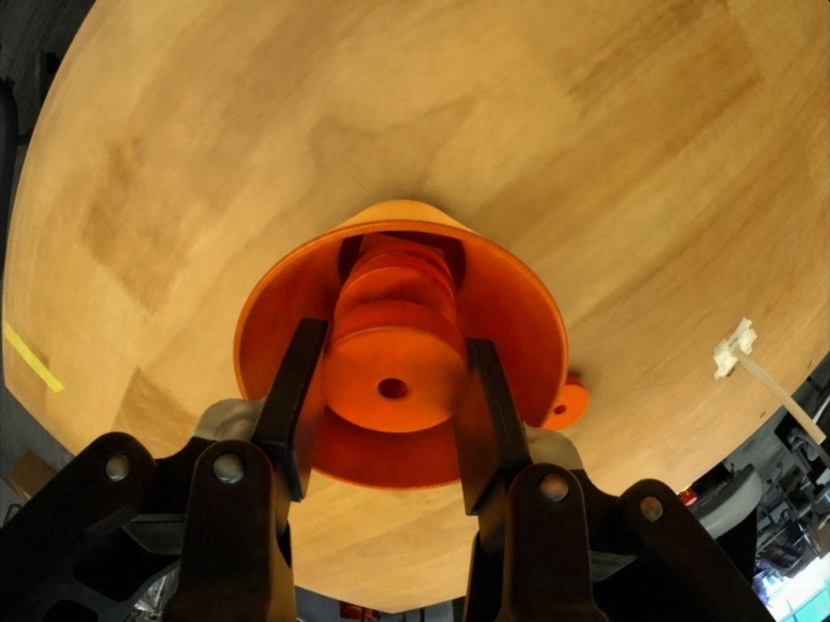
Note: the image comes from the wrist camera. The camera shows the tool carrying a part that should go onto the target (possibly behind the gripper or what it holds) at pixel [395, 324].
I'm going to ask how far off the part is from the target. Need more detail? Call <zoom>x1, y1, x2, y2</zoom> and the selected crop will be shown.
<zoom>250, 190, 480, 420</zoom>
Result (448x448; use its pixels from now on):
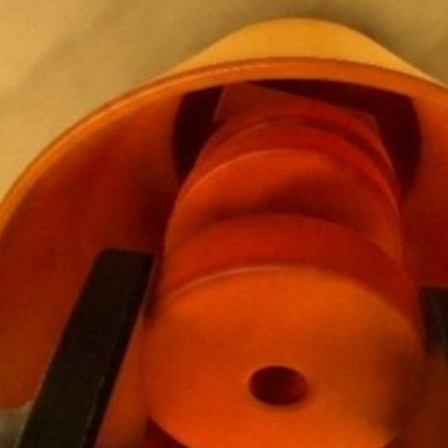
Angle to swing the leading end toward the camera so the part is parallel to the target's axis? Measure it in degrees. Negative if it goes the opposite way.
-8
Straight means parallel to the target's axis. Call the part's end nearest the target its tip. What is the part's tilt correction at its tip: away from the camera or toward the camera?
The tip needs 8° away from the camera.
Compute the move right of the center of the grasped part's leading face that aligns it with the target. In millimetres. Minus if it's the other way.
0.0
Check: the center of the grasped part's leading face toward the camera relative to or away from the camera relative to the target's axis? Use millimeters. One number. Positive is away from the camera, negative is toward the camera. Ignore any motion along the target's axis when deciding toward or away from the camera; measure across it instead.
-0.1
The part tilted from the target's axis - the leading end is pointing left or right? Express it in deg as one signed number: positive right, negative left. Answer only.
1
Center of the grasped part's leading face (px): (281, 329)
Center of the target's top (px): (283, 262)
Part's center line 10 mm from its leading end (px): (277, 386)
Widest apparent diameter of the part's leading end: 281 px
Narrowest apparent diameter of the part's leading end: 207 px
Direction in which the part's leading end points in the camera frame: [0.00, -0.59, 0.81]
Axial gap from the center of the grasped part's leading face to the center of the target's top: 17.4 mm
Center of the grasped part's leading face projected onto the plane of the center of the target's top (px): (283, 261)
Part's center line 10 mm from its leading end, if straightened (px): (279, 378)
